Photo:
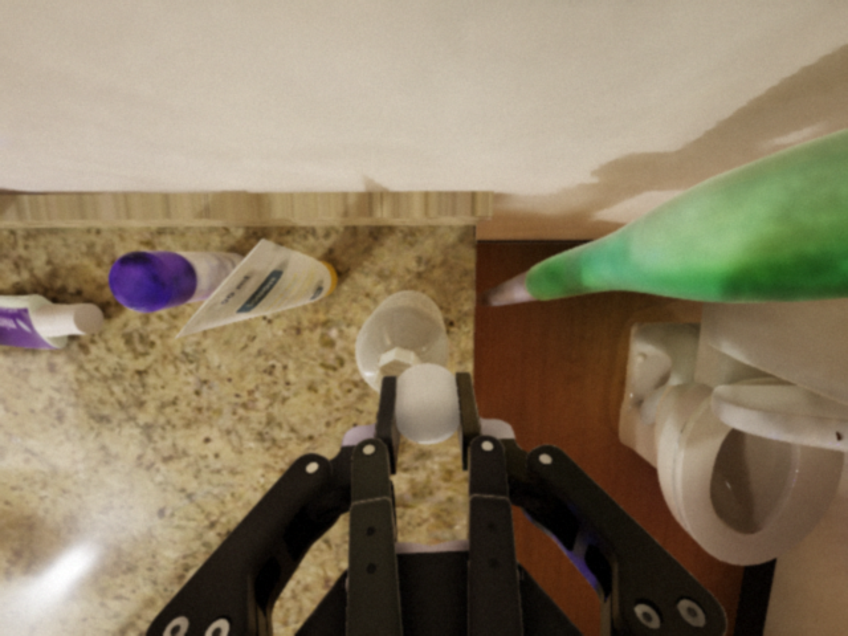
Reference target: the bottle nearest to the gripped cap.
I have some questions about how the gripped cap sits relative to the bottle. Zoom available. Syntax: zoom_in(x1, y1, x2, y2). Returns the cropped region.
zoom_in(340, 280, 530, 470)
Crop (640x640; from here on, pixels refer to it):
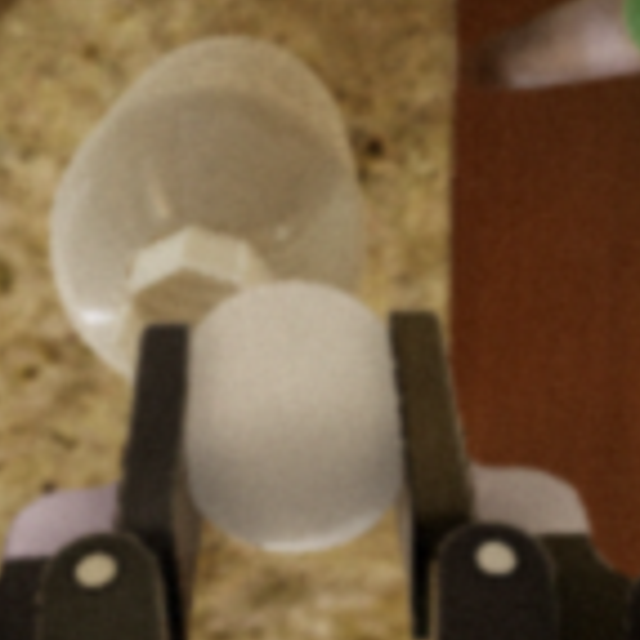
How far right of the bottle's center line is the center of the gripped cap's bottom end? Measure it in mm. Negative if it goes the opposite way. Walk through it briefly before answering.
Leading end at (291, 367), bottle at (190, 337)
Gap along the axis ≈ 6.4 mm
Pushed straight on, it lands at (291, 351)
Its miss has a component of 101.5 px right
Scale that way ≈ 7.12 px/mm
Offset = 101.5 / 7.12 = 14.3 mm
Answer: 14.3
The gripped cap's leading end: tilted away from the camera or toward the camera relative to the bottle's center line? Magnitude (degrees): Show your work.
If it were straight, the gripped cap would be seen about 21° from end-on
It's seen about 38° from end-on
Its back end leans 38 - 21 = 17° away from the camera, so its leading end points toward the camera
Answer: Toward, 17°
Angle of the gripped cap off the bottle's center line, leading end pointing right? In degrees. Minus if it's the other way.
-2
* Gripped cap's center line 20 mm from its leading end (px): (294, 469)
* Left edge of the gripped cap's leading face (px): (185, 361)
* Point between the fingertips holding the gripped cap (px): (292, 371)
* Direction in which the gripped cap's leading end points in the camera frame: [-0.01, -0.45, 0.89]
